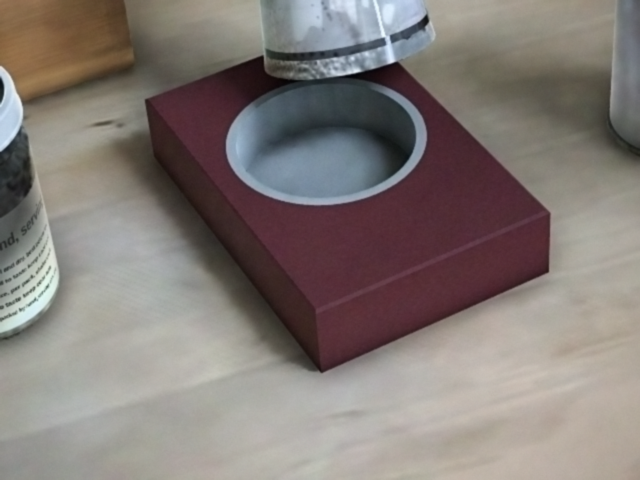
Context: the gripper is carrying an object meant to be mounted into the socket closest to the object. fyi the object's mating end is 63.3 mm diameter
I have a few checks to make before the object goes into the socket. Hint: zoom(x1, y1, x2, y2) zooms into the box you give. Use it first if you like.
zoom(170, 0, 550, 380)
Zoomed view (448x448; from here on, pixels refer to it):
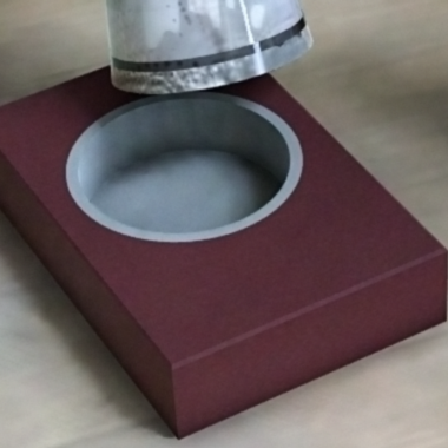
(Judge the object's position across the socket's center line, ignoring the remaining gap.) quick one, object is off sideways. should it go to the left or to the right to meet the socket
to the left
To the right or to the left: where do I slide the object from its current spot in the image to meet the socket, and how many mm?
To the left, 10.9 mm
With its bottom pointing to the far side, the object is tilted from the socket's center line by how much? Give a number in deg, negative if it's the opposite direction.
-22
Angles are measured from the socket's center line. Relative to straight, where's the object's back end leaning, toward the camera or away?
It's leaning away from the camera.
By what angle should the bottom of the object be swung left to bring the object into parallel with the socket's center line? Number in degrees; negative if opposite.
7
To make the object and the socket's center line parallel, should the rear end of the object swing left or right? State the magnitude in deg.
Right, 7 degrees
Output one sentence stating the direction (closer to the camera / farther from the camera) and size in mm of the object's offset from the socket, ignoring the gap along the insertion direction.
The object is 32.1 mm farther from the camera.
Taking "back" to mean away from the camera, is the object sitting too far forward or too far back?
too far back
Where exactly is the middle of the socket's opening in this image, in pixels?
(184,163)
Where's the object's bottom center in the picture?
(212,61)
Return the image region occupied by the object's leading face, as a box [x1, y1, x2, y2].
[111, 30, 312, 95]
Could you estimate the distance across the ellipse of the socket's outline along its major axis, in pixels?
212 px
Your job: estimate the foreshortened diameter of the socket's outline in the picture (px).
133 px
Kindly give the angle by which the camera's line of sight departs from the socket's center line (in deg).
51 degrees
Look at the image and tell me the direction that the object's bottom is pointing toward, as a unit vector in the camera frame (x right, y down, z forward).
[0.20, 0.92, 0.34]
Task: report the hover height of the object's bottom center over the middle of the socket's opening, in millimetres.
13.3 mm
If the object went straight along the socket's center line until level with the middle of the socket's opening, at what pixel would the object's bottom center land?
(214,96)
